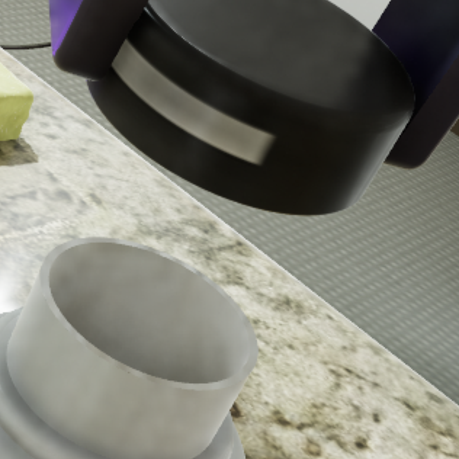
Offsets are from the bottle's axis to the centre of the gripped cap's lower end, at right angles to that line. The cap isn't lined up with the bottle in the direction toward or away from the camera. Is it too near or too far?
Too far
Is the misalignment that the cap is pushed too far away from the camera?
Yes
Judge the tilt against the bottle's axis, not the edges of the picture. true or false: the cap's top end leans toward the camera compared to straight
true
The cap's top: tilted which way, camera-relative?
Toward the camera.
